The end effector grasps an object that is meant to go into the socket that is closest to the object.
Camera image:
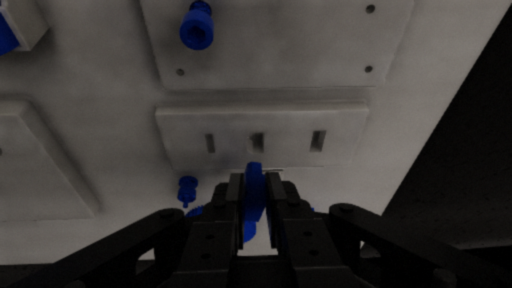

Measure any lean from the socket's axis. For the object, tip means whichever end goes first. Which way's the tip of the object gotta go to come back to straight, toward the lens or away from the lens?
Toward

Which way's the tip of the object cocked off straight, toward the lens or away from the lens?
Away

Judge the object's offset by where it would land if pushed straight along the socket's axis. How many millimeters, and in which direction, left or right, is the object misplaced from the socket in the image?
3 mm, left

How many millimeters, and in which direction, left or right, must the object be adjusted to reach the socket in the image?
3 mm, right

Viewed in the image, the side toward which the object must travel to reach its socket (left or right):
Right

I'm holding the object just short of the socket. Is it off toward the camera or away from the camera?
It's off away from the camera.

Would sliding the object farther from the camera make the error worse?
Yes
